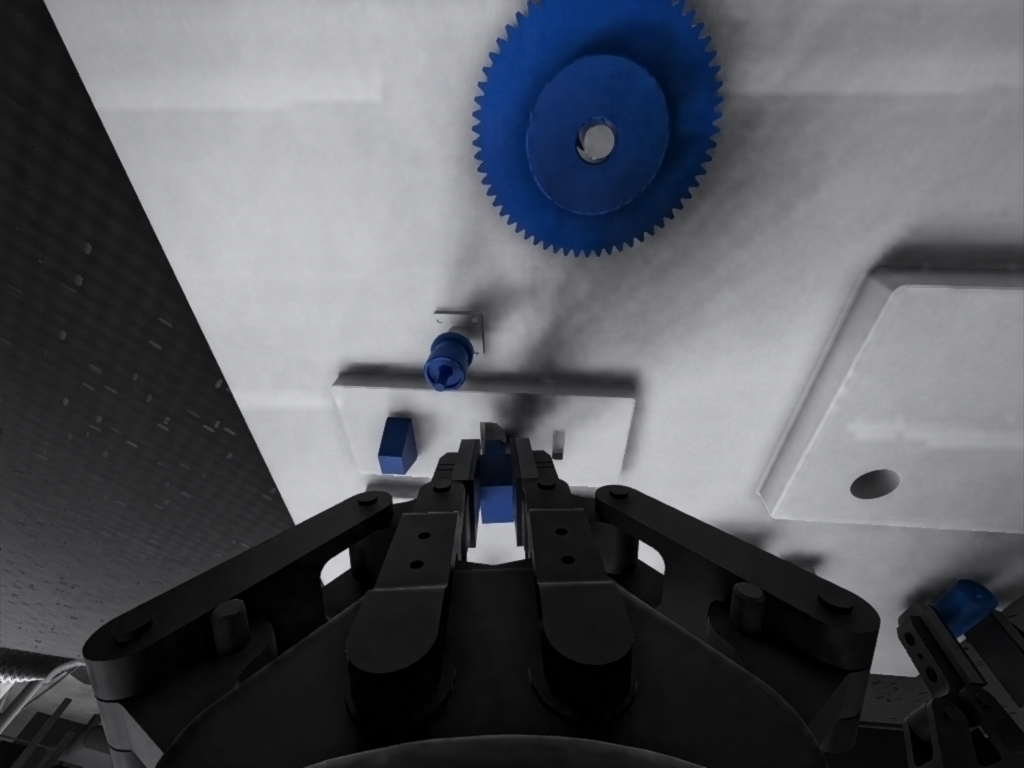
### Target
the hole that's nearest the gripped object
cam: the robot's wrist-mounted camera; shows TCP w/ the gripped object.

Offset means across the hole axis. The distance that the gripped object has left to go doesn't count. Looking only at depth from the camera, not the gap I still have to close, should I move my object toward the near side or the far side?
Toward the near side.

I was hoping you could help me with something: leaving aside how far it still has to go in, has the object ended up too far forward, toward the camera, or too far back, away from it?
back

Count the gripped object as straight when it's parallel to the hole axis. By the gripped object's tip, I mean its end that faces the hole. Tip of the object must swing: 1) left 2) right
2

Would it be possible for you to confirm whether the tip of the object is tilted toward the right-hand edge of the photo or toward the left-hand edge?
It is tilted toward the left-hand edge.

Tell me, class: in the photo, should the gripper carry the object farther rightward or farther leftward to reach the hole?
It should carry it farther leftward.
